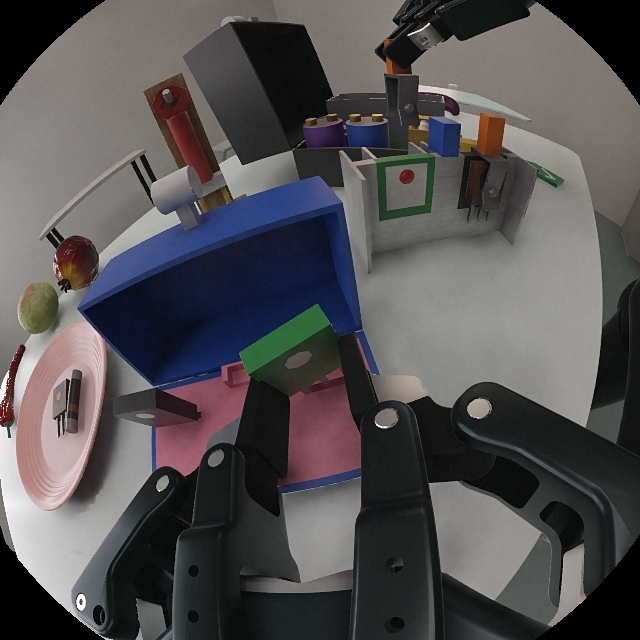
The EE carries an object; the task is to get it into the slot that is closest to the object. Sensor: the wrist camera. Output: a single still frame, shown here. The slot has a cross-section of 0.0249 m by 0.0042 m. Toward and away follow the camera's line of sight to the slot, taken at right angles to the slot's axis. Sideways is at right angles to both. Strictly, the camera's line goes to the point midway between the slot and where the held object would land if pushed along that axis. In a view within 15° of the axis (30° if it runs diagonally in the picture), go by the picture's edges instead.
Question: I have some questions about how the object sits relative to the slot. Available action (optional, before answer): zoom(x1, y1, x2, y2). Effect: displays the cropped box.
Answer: zoom(250, 280, 410, 440)
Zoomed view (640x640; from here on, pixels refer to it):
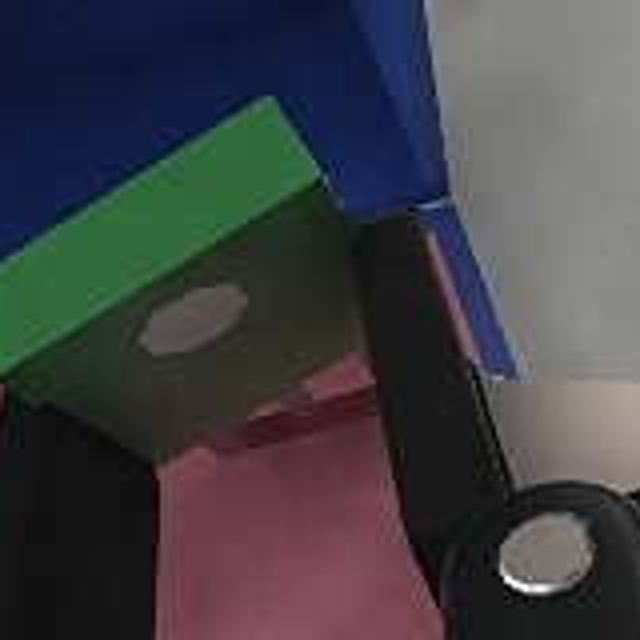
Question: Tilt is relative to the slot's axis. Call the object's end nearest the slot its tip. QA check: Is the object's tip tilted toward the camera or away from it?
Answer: The tip is tilted 4° away from the camera.
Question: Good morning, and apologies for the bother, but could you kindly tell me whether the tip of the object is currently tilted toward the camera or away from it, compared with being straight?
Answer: Away
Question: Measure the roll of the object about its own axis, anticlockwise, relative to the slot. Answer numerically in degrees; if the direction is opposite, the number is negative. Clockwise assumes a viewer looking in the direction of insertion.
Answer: 13
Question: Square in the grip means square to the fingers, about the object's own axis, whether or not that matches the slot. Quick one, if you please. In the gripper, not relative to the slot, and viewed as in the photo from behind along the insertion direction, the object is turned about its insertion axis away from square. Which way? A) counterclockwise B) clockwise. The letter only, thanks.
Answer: A
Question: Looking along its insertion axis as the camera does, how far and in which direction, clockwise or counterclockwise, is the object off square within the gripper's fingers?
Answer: It's 14° counterclockwise off square in the fingers.
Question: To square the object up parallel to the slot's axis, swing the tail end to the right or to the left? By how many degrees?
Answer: 8 degrees right
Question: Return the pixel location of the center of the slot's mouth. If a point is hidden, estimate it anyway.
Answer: [311, 417]
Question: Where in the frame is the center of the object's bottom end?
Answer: [310, 409]
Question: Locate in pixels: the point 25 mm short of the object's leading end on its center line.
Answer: [246, 349]
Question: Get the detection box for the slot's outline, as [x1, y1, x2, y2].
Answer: [214, 379, 408, 456]
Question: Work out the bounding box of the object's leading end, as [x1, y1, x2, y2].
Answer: [231, 356, 391, 460]
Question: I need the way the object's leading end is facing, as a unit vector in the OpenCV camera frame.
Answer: [0.28, 0.45, 0.85]
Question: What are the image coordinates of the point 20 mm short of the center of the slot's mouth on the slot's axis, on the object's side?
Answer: [284, 352]
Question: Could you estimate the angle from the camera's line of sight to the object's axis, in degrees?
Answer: 21
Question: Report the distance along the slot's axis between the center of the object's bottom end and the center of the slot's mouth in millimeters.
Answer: 3 mm
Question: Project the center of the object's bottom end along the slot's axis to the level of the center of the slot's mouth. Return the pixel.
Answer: [314, 417]
